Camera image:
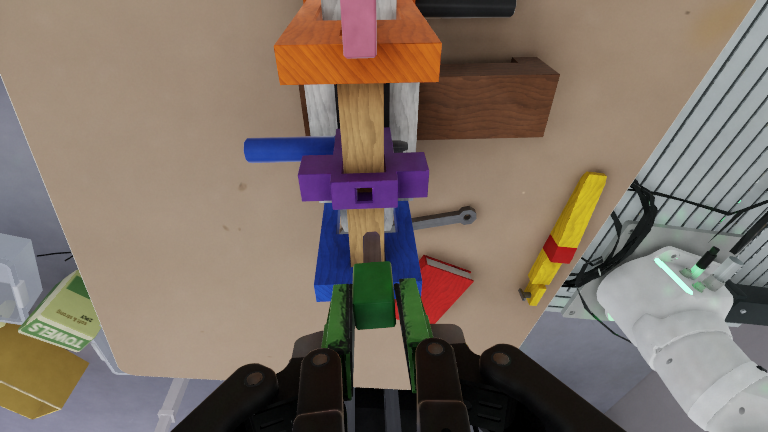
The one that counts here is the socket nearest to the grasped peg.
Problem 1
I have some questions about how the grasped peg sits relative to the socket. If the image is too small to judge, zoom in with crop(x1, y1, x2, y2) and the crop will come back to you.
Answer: crop(290, 180, 420, 310)
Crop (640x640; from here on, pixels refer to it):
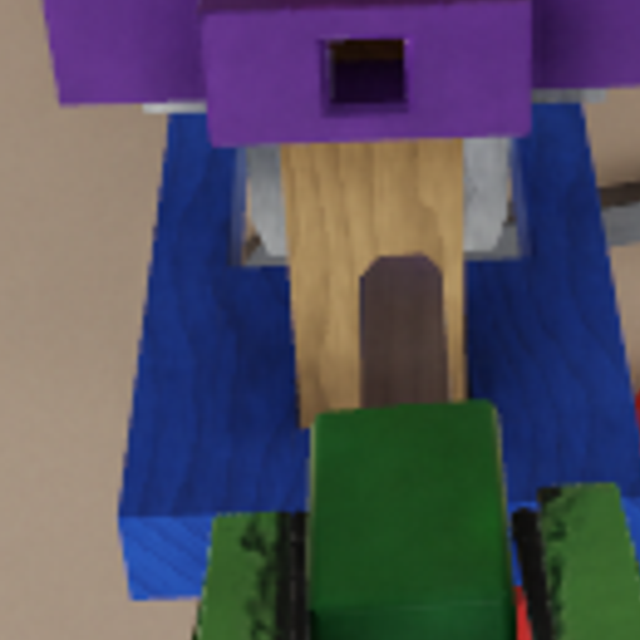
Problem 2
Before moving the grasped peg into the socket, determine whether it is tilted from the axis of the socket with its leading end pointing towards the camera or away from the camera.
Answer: Away
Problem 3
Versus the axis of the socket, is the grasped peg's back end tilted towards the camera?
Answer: Yes
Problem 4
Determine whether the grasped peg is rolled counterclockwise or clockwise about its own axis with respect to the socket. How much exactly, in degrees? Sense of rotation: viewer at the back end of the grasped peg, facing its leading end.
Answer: 3.0 degrees counterclockwise
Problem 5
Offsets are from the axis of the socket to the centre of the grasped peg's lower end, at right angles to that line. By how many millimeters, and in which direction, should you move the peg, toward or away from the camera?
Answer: 5 mm toward the camera
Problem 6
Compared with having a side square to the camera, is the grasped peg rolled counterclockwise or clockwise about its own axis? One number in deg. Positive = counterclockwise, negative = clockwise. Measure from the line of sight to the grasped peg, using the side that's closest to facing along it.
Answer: +2.9
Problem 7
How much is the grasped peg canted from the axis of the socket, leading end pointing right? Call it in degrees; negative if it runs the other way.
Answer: +0.1
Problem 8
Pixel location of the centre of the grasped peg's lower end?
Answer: (402, 273)
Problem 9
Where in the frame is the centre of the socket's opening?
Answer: (367, 76)
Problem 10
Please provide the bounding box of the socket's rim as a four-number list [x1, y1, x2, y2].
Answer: [322, 39, 411, 112]
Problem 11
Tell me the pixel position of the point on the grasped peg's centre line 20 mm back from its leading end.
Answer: (407, 404)
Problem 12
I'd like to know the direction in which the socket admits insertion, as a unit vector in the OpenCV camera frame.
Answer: [-0.05, -0.61, 0.79]
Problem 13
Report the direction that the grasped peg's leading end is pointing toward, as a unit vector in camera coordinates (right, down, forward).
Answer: [-0.05, -0.55, 0.83]
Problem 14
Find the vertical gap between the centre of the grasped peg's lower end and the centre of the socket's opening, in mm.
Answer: 27
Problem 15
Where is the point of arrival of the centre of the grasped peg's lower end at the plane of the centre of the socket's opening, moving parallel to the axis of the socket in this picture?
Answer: (396, 115)
